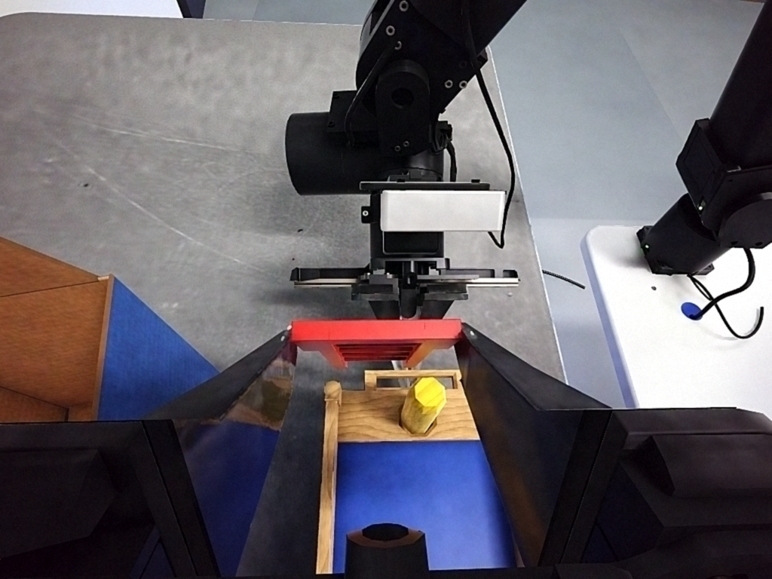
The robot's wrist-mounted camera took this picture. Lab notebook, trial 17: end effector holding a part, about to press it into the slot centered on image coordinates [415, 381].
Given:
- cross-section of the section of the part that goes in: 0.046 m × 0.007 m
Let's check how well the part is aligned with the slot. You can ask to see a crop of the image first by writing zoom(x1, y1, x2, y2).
zoom(240, 160, 520, 440)
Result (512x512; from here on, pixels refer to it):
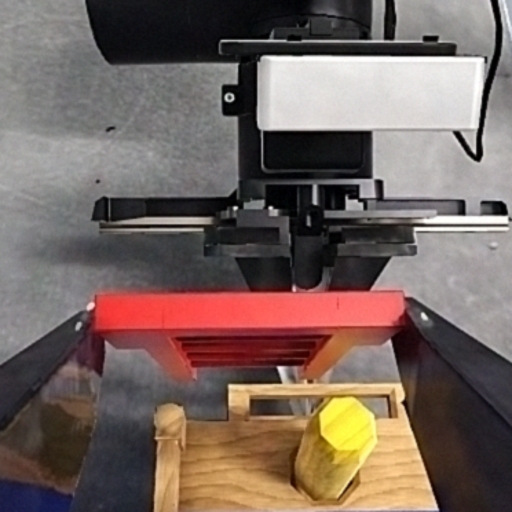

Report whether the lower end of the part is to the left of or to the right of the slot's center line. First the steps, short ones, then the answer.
Leading end at (246,370), slot at (320,403)
Gap along the axis ≈ 10.9 mm
Pushed straight in, it lands at (246,381)
Its miss has a component of 77.0 px to the left
Scale that way ≈ 2.99 px/mm
Offset = 77.0 / 2.99 = 25.8 mm
=> Left

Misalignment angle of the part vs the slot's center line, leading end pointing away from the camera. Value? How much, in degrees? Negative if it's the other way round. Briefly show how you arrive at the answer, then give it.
Leading end at (246,370)
50 mm back along its center line: (248,349)
If it were straight, that would be at (248,307)
The difference has a component of 39.0 px nearer to the camera
At about 3.61 px/mm, that's 39.0 / 3.61 = 10.8 mm
Its top leans asin(10.8 / 50) = 12° that way, so its leading end points further from the camera
=> +12

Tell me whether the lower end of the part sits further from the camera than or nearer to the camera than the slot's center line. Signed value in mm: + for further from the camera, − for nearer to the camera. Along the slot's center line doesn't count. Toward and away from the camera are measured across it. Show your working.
Leading end at (246,370), slot at (320,403)
Gap along the axis ≈ 10.9 mm
Pushed straight in, it lands at (246,381)
Its miss has a component of 8.2 px further from the camera
Scale that way ≈ 2.91 px/mm
Offset = 8.2 / 2.91 = 2.8 mm
=> +2.8

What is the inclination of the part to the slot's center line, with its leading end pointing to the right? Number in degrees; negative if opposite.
-2

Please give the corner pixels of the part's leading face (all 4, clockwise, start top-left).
(179,364), (313,362), (314,377), (178,379)

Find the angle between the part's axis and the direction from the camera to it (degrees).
6°

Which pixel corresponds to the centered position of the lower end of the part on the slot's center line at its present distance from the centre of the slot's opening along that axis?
(324,394)
